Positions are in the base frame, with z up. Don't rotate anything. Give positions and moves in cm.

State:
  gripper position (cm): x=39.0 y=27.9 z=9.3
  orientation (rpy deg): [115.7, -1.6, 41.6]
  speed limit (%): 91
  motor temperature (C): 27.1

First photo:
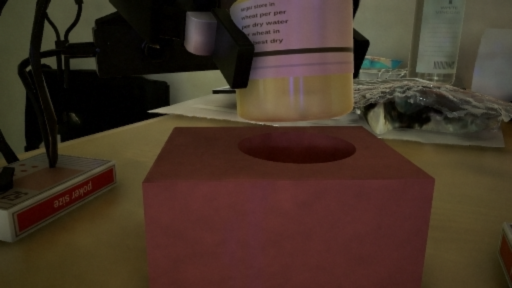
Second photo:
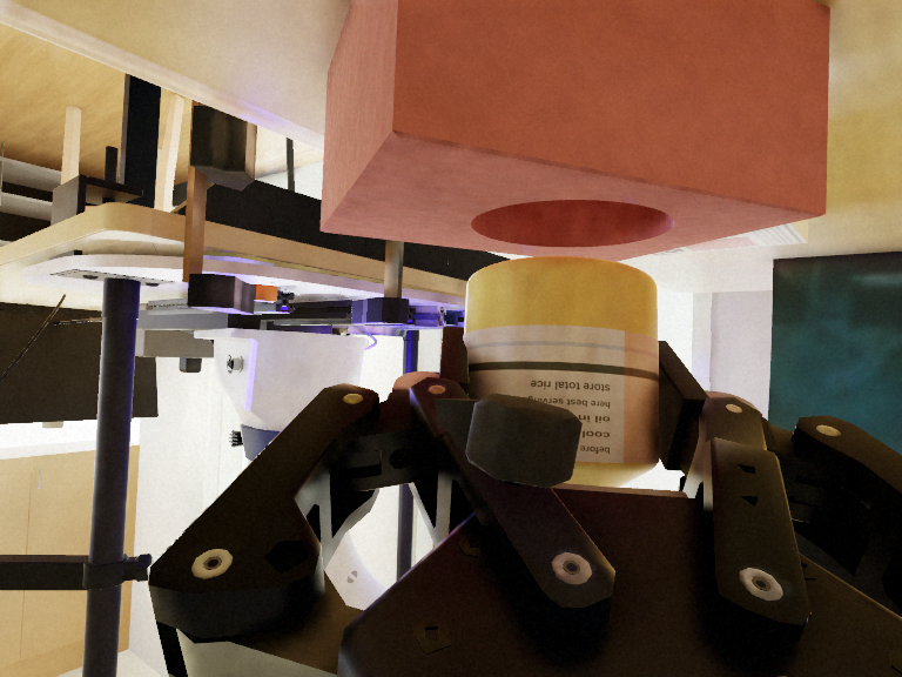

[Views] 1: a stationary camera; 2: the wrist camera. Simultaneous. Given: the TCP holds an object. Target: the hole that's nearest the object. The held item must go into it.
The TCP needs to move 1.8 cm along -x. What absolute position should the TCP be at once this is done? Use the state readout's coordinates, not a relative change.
x=37.2 y=27.9 z=9.3
